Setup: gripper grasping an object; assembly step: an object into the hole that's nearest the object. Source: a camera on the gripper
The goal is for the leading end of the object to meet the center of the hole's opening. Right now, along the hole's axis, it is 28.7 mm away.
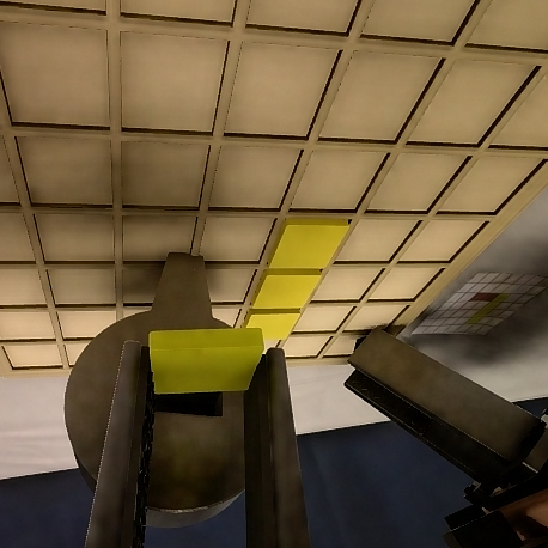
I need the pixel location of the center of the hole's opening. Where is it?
x=176, y=398
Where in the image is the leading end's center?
x=201, y=384
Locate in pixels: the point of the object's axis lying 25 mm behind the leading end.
x=207, y=338
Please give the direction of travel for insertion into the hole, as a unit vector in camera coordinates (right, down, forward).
[-0.14, 0.50, 0.86]
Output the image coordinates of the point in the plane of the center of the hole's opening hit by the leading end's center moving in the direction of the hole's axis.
x=187, y=421
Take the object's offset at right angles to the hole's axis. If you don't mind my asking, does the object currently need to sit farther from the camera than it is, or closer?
farther
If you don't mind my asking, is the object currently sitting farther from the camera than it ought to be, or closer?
closer
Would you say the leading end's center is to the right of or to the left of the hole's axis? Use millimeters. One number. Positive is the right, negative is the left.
5.7
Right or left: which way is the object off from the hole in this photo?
It's off to the right.
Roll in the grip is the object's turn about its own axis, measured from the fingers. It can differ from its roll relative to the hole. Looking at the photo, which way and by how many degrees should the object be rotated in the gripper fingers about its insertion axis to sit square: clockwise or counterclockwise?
clockwise, 5.5°
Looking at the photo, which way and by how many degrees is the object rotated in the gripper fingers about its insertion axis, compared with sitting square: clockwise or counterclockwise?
counterclockwise, 5.5°
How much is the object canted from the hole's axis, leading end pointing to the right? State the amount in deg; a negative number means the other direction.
4.7
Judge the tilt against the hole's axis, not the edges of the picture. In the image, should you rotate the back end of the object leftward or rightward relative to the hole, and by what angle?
Rightward, 4.7°
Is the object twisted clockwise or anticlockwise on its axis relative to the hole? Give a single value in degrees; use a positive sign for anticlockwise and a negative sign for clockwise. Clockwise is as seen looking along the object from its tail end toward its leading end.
6.2
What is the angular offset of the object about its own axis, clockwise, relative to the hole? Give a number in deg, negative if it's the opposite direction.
-6.2
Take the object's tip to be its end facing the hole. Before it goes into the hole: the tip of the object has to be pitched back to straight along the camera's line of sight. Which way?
Toward the lens
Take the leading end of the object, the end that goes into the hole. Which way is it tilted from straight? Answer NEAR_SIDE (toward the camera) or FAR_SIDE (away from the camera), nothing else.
FAR_SIDE
